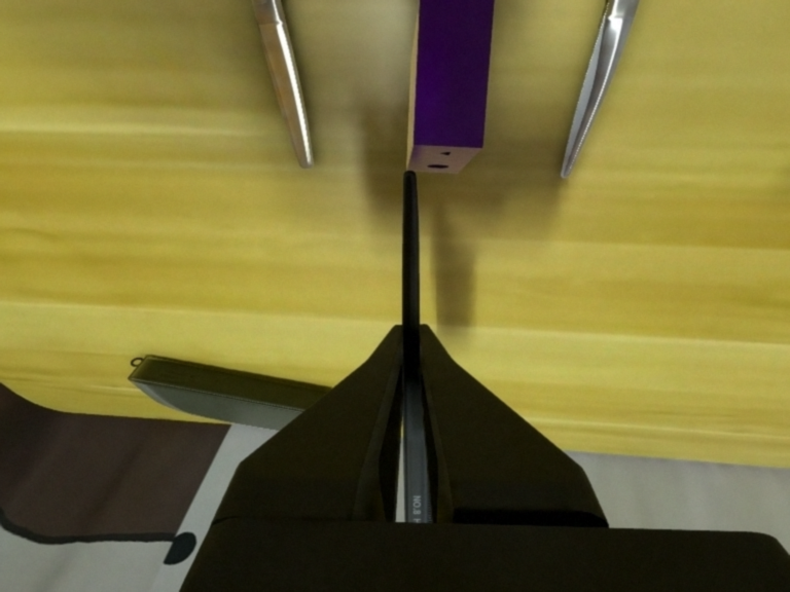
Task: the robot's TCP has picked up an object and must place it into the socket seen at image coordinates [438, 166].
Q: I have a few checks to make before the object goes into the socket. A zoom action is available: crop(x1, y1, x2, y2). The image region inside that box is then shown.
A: crop(350, 140, 480, 270)
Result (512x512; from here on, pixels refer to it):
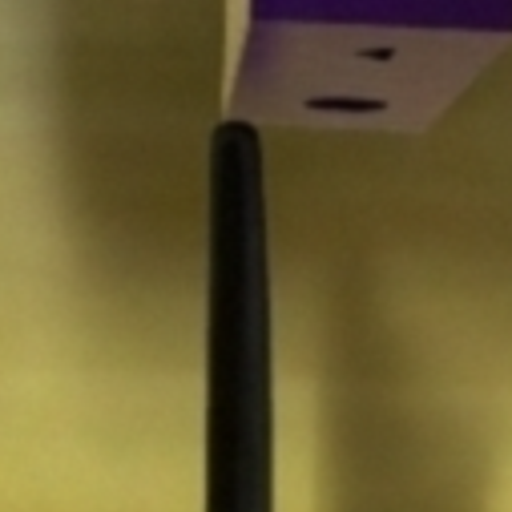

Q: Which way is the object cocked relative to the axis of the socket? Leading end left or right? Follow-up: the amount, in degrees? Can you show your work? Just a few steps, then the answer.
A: Leading end at [235, 120]
30 mm back along its center line: [239, 458]
If it were straight, that would be at [220, 458]
The difference has a component of 19.1 px right
At about 10.74 px/mm, that's 19.1 / 10.74 = 1.8 mm
Its tail end leans asin(1.8 / 30) = 3° that way, so its leading end points left
Answer: Left, 3°

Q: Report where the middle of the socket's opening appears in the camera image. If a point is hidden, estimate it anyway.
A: [345, 104]

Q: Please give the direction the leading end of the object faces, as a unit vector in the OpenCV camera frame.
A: [-0.02, -0.99, -0.14]

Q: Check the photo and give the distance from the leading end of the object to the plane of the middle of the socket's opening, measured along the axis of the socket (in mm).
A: 1.7 mm

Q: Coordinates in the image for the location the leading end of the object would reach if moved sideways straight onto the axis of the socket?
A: [344, 125]

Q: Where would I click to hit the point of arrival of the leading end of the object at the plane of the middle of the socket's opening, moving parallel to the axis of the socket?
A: [235, 100]
